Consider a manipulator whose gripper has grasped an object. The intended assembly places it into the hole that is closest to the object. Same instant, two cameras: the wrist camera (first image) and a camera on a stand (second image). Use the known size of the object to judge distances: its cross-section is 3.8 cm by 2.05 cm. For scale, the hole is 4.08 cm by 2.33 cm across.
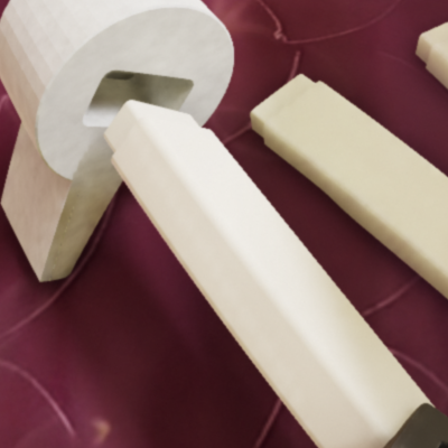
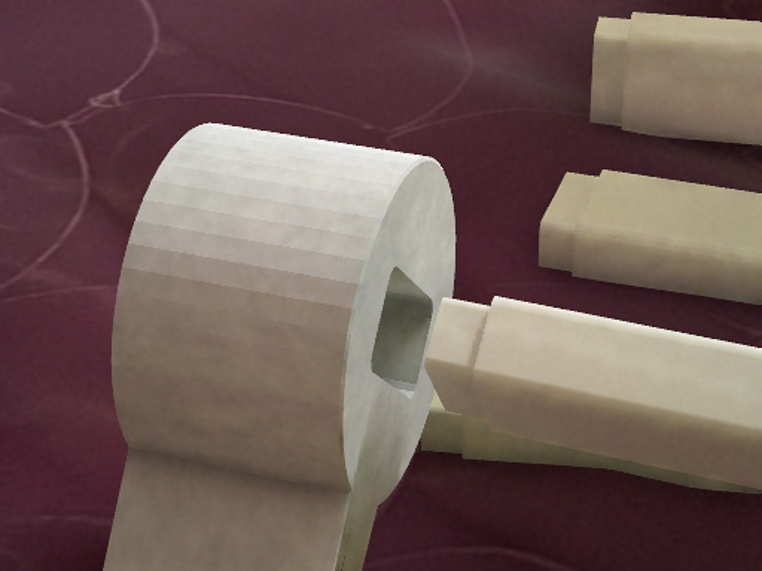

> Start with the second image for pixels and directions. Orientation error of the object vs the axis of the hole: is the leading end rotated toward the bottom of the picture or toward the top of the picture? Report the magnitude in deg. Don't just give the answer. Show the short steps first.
Leading end at (444, 355)
50 mm back along its center line: (671, 402)
If it were straight, that would be at (671, 397)
The difference has a component of 4.7 px toward the bottom of the picture
At about 4.74 px/mm, that's 4.7 / 4.74 = 1.0 mm
Its tail end leans asin(1.0 / 50) = 1° that way, so its leading end points toward the top of the picture
=> up, 1°

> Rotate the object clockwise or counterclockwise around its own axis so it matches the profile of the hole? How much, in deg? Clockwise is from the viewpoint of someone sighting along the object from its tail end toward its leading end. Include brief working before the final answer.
Across its leading end, its midline runs from (435, 390) to (454, 321)
Matched to the hole, that would run from (436, 391) to (453, 319)
So it's rolled about 9° clockwise
=> counterclockwise, 9°

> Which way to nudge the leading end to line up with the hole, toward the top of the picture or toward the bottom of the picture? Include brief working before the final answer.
Leading end at (444, 355), hole at (403, 334)
Gap along the axis ≈ 10.2 mm
Pushed straight in, it lands at (400, 347)
Its miss has a component of 13.3 px toward the bottom of the picture
Scale that way ≈ 4.55 px/mm
Offset = 13.3 / 4.55 = 2.9 mm
=> up

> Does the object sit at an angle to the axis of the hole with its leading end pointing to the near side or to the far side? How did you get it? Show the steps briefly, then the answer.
If it were straight, the object would be seen about 76° from end-on
It's seen about 77° from end-on
Its tail end leans 77 - 76 = 1° to the far side, so its leading end points to the near side
=> near side
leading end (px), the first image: (148, 125)
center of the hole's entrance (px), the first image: (139, 101)
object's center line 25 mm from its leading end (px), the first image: (184, 173)
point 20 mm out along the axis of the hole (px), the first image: (165, 136)
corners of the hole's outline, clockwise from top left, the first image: (106, 69), (197, 80), (167, 129), (79, 126)
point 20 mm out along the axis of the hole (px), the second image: (490, 350)
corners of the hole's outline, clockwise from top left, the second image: (392, 262), (435, 302), (413, 400), (368, 369)
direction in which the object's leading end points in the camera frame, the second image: [-0.95, -0.19, 0.26]
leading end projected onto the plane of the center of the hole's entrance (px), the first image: (136, 108)
